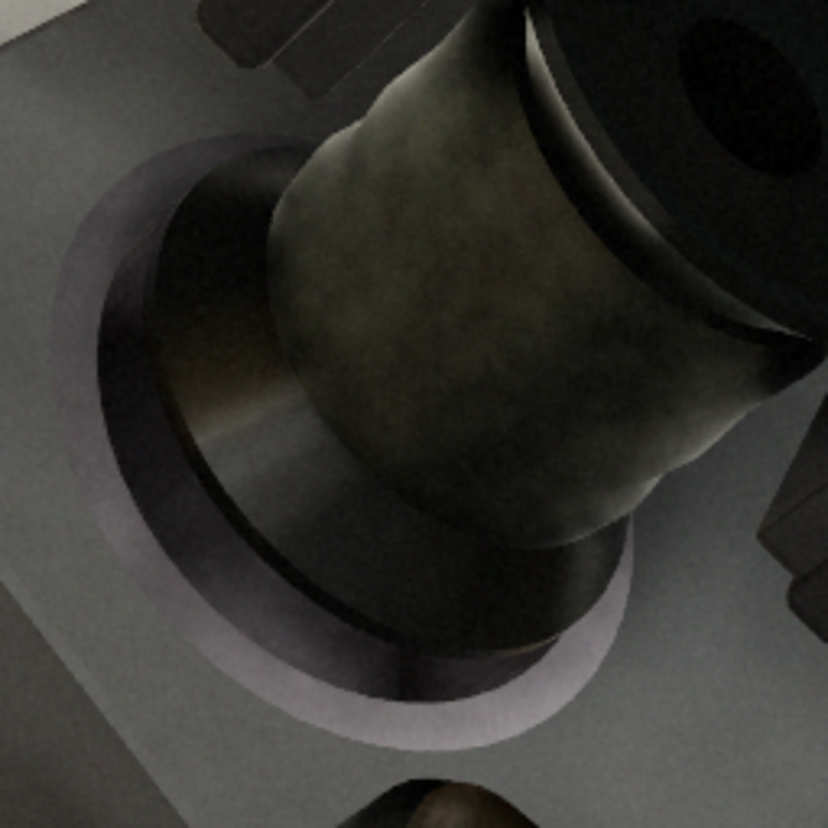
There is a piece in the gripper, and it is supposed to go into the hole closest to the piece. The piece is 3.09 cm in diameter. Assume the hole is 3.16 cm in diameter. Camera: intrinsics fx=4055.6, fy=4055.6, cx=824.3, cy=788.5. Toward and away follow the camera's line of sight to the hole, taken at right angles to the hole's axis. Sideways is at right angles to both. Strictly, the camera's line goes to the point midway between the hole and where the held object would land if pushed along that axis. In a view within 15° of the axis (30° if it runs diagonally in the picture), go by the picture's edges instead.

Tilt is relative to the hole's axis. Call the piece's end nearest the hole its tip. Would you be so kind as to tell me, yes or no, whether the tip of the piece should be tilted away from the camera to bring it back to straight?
Yes

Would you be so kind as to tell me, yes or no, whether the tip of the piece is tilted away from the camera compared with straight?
No

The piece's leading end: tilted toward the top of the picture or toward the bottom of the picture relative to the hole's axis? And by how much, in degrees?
1 degree down

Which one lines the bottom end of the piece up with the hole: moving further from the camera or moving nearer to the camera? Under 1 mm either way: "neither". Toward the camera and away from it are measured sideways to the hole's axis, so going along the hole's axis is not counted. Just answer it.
neither

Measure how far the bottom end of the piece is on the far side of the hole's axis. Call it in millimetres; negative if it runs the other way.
0.7

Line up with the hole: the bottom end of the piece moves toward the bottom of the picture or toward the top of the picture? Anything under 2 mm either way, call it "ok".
ok
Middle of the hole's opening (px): (355, 436)
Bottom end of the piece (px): (389, 404)
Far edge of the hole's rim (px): (511, 308)
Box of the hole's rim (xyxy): [97, 177, 593, 703]
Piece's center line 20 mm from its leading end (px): (614, 213)
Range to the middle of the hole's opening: 22.3 cm
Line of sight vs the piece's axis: 49 degrees
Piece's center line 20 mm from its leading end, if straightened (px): (601, 229)
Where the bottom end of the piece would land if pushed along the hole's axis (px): (361, 427)
